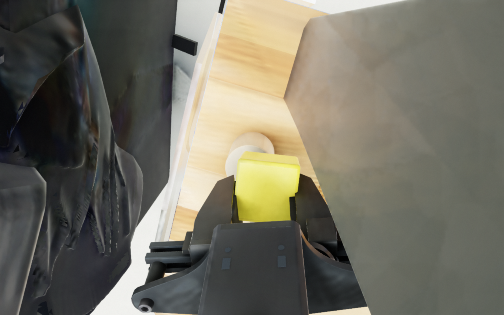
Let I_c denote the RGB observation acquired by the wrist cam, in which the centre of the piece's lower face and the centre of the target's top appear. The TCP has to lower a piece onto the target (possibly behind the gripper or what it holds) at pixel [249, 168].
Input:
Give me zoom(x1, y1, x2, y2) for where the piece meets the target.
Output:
zoom(160, 90, 330, 260)
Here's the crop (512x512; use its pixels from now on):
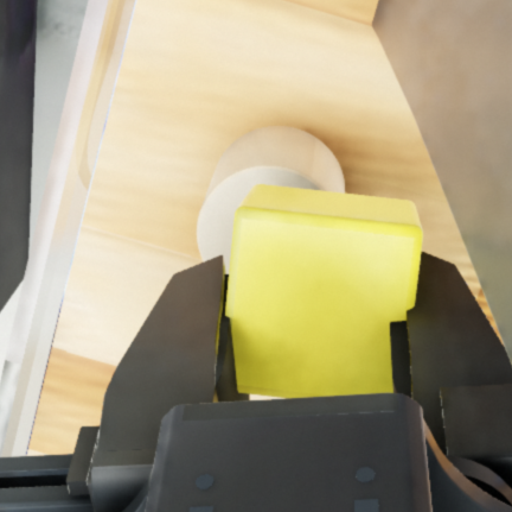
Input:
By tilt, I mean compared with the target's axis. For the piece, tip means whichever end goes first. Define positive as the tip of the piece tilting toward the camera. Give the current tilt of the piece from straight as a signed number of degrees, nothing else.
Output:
-10
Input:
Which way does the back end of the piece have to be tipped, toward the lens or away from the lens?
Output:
Away from the lens
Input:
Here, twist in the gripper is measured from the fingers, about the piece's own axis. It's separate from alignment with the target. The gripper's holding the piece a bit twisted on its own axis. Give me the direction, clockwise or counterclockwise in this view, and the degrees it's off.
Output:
Clockwise, 10°
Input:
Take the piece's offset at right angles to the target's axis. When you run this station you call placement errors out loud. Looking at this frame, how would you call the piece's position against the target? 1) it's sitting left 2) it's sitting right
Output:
2
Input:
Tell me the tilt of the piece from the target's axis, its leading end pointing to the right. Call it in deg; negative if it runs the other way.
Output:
2
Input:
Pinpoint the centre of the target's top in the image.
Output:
(270, 237)
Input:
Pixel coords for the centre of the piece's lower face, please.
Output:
(325, 272)
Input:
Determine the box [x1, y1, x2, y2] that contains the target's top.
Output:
[195, 166, 344, 305]
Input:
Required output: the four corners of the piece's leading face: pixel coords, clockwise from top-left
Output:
(252, 181), (416, 199), (396, 362), (237, 343)
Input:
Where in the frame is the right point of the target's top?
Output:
(344, 246)
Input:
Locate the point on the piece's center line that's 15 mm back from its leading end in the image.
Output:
(322, 292)
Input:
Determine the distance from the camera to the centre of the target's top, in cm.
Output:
21.6 cm
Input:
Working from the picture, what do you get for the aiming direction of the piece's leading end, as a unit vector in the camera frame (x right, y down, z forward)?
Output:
[0.08, -0.15, 0.98]
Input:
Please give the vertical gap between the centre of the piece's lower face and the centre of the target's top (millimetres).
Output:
15.6 mm
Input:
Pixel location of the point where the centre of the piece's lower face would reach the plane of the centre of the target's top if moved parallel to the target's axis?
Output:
(326, 241)
